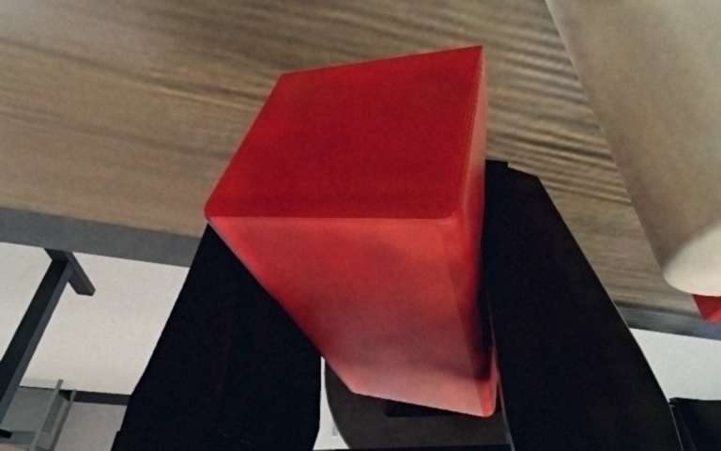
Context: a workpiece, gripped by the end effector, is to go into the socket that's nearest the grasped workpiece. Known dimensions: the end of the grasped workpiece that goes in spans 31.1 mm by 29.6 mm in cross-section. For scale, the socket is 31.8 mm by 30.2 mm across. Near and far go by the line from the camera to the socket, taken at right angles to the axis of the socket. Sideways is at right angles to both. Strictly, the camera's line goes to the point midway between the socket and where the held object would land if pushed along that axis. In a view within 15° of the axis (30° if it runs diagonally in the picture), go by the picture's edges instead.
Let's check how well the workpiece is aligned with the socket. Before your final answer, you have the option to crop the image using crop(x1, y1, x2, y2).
crop(280, 11, 720, 451)
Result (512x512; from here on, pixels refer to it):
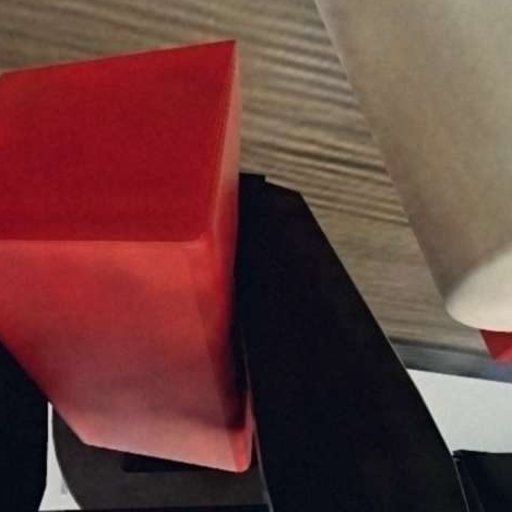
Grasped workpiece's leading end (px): (171, 381)
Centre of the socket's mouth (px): (181, 402)
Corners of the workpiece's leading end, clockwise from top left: (113, 312), (259, 322), (250, 476), (79, 444)
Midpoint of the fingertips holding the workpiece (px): (121, 242)
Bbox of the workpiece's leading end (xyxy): [79, 312, 259, 476]
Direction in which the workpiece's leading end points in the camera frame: [0.29, 0.62, 0.73]
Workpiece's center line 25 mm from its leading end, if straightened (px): (145, 328)
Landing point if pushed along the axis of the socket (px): (189, 416)
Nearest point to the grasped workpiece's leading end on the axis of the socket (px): (162, 365)
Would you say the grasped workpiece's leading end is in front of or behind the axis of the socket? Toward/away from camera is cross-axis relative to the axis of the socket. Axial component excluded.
In front
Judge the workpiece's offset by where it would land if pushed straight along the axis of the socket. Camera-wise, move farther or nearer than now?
Farther
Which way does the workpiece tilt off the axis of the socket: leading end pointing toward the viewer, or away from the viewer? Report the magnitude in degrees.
5 deg toward
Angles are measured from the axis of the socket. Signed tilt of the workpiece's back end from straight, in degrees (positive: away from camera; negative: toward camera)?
+5°
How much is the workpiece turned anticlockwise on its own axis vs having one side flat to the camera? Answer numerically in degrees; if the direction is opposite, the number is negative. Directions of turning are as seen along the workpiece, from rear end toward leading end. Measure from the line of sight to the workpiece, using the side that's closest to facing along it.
-29
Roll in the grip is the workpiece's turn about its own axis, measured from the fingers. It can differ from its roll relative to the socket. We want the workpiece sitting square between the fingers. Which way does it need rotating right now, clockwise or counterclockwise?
It needs rotating counterclockwise, by 13°.
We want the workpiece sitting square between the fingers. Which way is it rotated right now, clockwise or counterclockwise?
Right now it's rotated clockwise, by 13°.
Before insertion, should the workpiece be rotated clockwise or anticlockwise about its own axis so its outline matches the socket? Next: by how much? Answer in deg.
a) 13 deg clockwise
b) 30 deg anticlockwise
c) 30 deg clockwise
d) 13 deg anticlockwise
d
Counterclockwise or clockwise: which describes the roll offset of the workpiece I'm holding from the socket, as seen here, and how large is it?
Clockwise, 13°.
